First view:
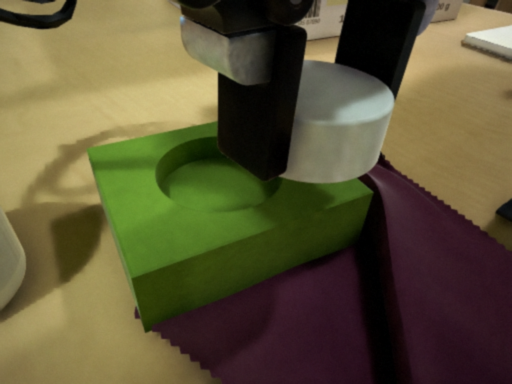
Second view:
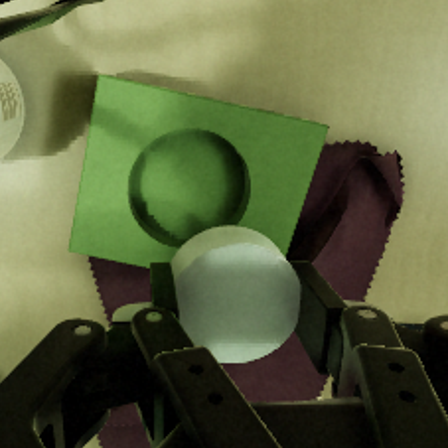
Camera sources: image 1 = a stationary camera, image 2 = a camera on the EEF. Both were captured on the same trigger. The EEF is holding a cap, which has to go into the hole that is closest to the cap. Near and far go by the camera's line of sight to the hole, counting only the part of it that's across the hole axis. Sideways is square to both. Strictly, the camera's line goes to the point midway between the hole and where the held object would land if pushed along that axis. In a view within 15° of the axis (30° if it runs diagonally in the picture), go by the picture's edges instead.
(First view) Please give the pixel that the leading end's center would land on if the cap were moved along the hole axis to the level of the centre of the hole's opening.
[298, 195]
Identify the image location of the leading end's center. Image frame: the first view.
[307, 141]
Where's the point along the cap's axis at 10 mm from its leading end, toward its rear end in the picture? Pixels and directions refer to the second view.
[231, 295]
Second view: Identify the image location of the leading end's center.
[226, 283]
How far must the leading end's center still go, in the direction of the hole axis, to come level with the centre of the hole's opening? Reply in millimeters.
22.1 mm
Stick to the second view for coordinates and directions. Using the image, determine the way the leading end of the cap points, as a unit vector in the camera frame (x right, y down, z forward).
[0.00, -0.32, 0.95]
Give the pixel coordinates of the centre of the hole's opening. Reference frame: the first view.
[220, 169]
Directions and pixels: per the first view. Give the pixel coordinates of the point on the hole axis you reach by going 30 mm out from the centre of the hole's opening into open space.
[219, 95]
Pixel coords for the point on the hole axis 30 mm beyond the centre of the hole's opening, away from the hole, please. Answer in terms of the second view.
[196, 213]
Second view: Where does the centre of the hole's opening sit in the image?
[188, 191]
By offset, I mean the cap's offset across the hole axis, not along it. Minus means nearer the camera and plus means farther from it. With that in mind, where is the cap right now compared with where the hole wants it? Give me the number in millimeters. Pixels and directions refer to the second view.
+31.7 mm
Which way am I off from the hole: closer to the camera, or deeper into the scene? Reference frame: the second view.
Deeper into the scene.
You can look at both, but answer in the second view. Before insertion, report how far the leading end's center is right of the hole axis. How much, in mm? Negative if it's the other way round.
1.9
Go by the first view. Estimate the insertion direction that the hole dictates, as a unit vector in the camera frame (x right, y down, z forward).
[-0.05, 0.77, 0.63]
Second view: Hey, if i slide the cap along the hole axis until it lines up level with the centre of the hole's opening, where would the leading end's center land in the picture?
[218, 260]
